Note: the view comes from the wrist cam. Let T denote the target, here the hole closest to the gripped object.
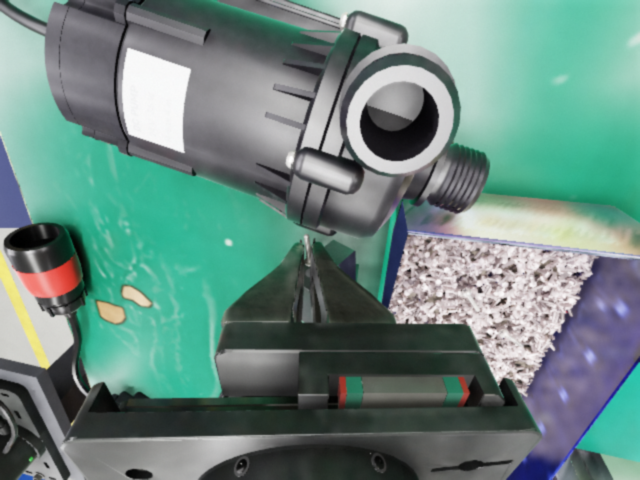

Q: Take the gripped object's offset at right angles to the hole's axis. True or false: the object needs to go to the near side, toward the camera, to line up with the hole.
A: True

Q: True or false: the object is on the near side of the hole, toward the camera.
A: False
